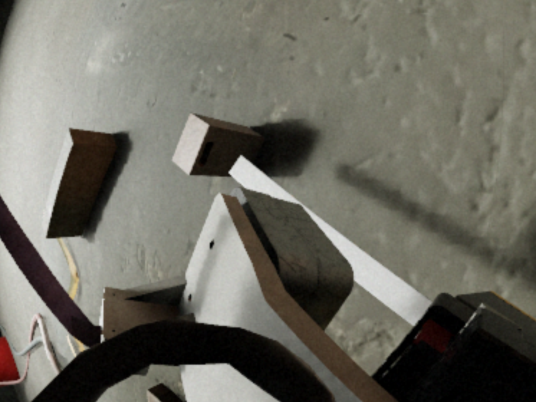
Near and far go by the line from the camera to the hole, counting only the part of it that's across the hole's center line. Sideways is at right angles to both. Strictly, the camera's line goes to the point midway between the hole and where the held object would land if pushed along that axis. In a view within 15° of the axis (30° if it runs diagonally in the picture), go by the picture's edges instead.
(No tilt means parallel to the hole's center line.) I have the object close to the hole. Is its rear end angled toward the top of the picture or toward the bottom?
Bottom
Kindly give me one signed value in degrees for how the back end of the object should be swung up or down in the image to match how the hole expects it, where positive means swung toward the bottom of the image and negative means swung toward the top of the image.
-3.9°
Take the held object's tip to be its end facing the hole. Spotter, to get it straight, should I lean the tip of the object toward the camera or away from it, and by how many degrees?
Toward the camera, 5.8°
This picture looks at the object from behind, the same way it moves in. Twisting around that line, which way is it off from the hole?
Clockwise.
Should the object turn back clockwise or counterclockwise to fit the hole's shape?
counterclockwise
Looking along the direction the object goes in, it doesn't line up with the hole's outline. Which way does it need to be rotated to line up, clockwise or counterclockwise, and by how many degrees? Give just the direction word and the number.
counterclockwise 14.7
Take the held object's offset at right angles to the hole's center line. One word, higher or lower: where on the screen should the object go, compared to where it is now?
lower
